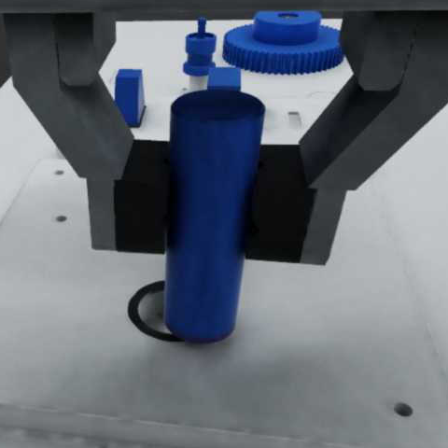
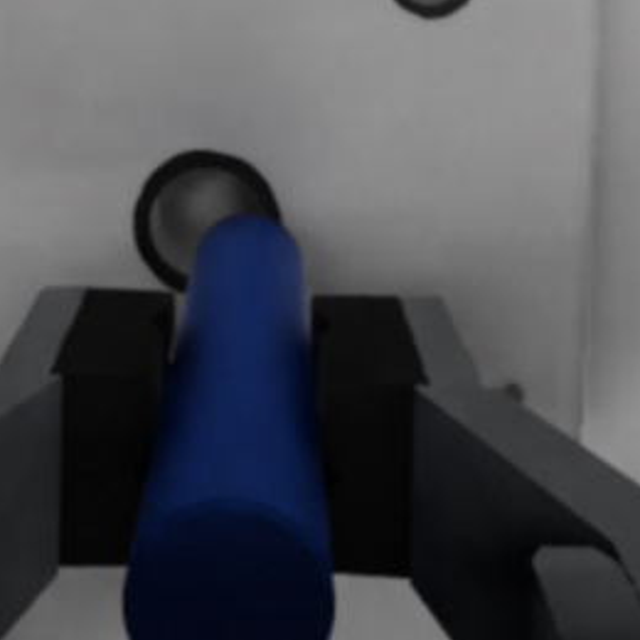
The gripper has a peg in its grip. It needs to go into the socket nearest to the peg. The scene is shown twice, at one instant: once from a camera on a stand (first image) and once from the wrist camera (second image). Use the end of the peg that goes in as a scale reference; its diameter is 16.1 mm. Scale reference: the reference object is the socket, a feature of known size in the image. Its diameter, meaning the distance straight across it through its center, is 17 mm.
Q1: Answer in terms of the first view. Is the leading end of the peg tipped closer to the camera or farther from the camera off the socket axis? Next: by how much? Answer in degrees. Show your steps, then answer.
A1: If it were straight, the peg would be seen about 48° from end-on
It's seen about 49° from end-on
Its back end leans 49 - 48 = 1° farther from the camera, so its leading end points closer to the camera
So: 1° closer
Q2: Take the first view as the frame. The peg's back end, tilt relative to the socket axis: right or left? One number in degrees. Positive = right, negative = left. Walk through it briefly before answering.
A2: Leading end at [199, 320]
30 mm back along its center line: [209, 204]
If it were straight, that would be at [208, 205]
The difference has a component of 1.0 px right
At about 5.25 px/mm, that's 1.0 / 5.25 = 0.2 mm
Its back end leans asin(0.2 / 30) = 0° that way
So: 0
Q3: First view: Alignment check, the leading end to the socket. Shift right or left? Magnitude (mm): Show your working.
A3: Leading end at [199, 320], socket at [174, 309]
Gap along the axis ≈ 1.5 mm
Pushed straight in, it lands at [198, 325]
Its miss has a component of 25.9 px right
Scale that way ≈ 4.34 px/mm
Offset = 25.9 / 4.34 = 6.0 mm
So: 6.0 mm left
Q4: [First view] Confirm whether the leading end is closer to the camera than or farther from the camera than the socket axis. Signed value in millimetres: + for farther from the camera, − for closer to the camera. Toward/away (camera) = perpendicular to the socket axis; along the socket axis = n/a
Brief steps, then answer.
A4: The first view: leading end at [199, 320], socket at [174, 309]
The second view: leading end at [247, 266], socket at [207, 225]
Let g be the gap along the axis, d the offset away from the first view's camera, and s the offset to the right in the first view
s ≈ 6.0 mm
In the first view it looks -2.4 mm out along the axis: 0.76 g + 0.65 d - 0.02 s = -2.4
In the second view it looks 4.3 mm out along the axis: 0.43 g - 0.89 d - 0.17 s = 4.3
Solving: g = 1.5 mm, d = -5.3 mm
So: -5.3
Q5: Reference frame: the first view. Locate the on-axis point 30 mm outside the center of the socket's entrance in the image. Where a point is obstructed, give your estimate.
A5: [178, 198]
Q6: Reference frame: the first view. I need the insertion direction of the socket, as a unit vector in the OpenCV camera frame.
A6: [0.06, 0.78, 0.63]
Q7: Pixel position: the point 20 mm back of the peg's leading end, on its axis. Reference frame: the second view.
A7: [243, 352]
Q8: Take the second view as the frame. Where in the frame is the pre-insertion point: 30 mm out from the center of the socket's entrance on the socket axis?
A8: [182, 356]
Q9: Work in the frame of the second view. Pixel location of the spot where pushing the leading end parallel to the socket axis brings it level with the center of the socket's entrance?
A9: [248, 260]
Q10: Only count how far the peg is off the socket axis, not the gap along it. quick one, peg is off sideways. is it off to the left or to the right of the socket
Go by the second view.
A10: to the right
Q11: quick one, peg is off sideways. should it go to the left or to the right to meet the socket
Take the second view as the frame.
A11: to the left
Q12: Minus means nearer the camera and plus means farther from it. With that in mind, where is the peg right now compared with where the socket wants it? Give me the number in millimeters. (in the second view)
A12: +4.5 mm
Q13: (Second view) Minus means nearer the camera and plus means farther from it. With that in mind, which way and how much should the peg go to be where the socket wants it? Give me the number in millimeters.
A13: -4.5 mm
